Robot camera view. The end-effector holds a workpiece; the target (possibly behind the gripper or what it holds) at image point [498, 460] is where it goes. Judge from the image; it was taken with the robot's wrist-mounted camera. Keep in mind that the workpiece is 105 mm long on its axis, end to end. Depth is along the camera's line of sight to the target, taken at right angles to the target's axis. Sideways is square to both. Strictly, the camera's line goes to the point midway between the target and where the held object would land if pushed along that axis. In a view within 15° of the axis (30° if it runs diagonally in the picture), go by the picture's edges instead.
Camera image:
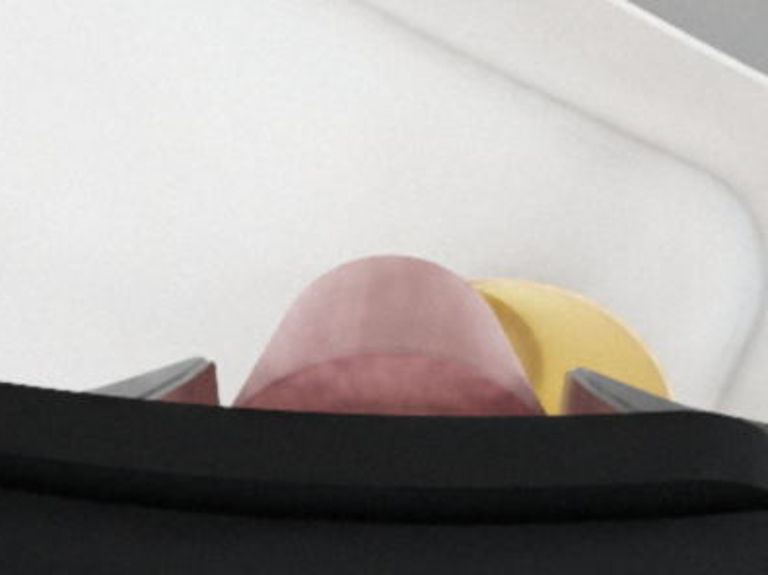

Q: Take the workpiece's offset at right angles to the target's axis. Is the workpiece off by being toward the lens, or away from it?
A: Toward the lens, 30.9 mm.

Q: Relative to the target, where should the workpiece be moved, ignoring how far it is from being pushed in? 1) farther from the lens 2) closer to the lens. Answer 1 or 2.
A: 1

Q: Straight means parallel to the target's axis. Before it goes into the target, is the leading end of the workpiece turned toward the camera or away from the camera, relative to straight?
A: away

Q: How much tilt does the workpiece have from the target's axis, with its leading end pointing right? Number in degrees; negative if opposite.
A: 6

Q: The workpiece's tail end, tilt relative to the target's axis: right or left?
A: Left

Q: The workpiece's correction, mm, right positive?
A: 6.4 mm

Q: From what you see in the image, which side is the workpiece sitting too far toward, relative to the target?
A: The left
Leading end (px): [390, 365]
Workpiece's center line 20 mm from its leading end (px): [389, 386]
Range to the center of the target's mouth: 26.5 cm
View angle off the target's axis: 20°
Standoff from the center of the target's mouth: 6.6 mm
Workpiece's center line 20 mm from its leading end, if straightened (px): [404, 387]
